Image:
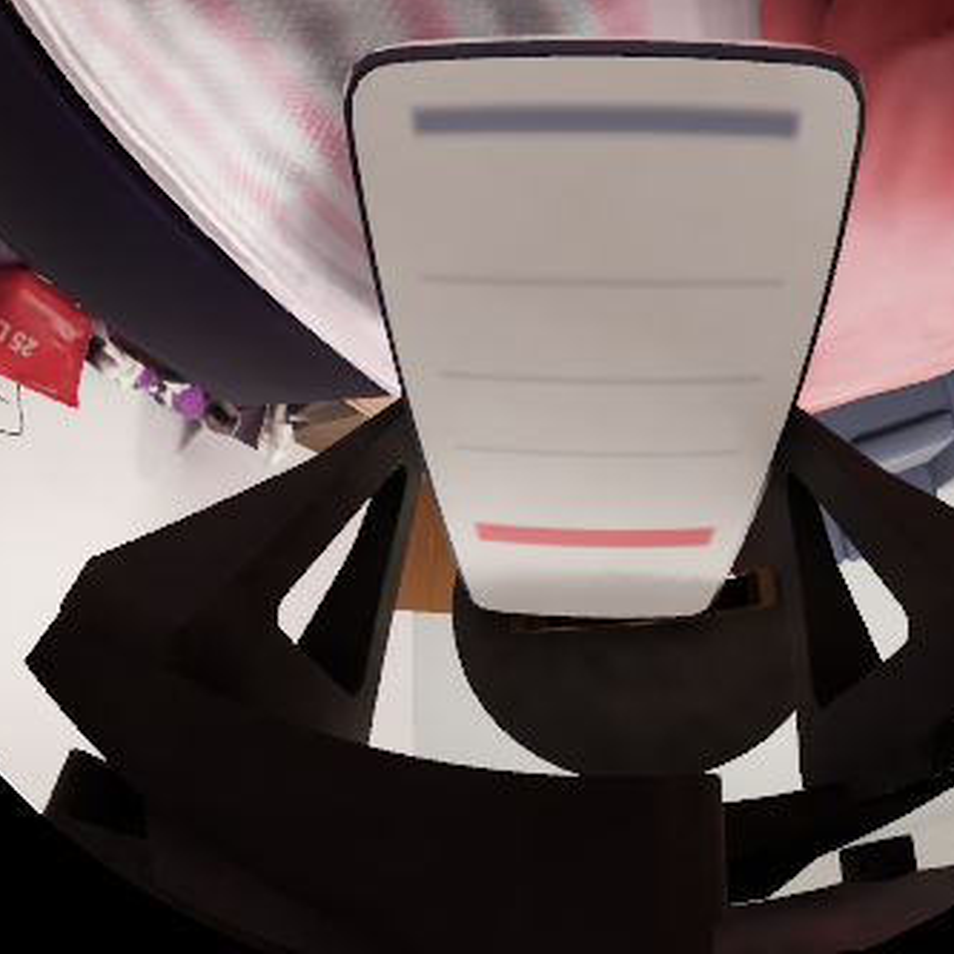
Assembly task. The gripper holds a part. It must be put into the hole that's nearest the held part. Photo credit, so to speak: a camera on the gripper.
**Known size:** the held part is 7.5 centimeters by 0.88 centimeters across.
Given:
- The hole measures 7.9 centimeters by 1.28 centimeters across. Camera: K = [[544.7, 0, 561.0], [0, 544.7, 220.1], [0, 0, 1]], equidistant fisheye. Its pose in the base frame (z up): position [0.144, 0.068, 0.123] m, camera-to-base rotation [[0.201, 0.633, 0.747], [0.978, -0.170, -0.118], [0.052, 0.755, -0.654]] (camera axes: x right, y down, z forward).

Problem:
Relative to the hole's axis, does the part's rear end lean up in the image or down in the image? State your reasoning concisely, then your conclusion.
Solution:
Leading end at [590, 607]
50 mm back along its center line: [594, 530]
If it were straight, that would be at [557, 608]
The difference has a component of 78.4 px up in the image
At about 3.92 px/mm, that's 78.4 / 3.92 = 20.0 mm
Its rear end leans asin(20.0 / 50) = 24° that way, so its leading end points down in the image
Final answer: up
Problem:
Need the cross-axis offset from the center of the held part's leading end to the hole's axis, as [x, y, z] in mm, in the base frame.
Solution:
[0.0, 14.9, 1.5]
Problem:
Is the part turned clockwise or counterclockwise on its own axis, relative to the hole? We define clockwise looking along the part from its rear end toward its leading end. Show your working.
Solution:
Across its leading end, its midline runs from [483, 599] to [697, 605]
Matched to the hole, that would run from [482, 606] to [696, 599]
So it's rolled about 4° clockwise
Final answer: clockwise
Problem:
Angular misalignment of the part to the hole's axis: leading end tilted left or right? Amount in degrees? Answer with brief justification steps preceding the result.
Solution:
Leading end at [590, 607]
50 mm back along its center line: [594, 530]
If it were straight, that would be at [557, 608]
The difference has a component of 34.2 px right
At about 4.15 px/mm, that's 34.2 / 4.15 = 8.2 mm
Its rear end leans asin(8.2 / 50) = 9° that way, so its leading end points left
Final answer: left, 9°
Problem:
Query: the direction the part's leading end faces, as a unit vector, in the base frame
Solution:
[0.90, -0.19, 0.39]
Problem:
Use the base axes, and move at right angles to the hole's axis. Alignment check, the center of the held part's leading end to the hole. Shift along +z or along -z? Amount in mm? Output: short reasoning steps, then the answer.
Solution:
Move right ≈ 14.9 mm, along [0.00, 1.00, 0.05]
Move down in the image ≈ 0.7 mm, along [0.00, -0.05, 1.00]
z: 14.9 × 0.05 + 0.7 × 1.0 = 1.4 mm
Final answer: +z, 1.4 mm
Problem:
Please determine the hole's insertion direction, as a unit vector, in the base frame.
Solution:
[1.00, 0.00, 0.00]
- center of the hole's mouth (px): [640, 606]
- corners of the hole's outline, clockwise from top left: [522, 596], [757, 570], [762, 605], [523, 631]
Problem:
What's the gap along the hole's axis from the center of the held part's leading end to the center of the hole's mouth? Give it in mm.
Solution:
Hard to tell from nearly end-on: about 0 to 16 mm. A look from the side would help.
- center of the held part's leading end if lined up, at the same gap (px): [638, 607]
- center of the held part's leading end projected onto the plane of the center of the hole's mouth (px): [595, 606]
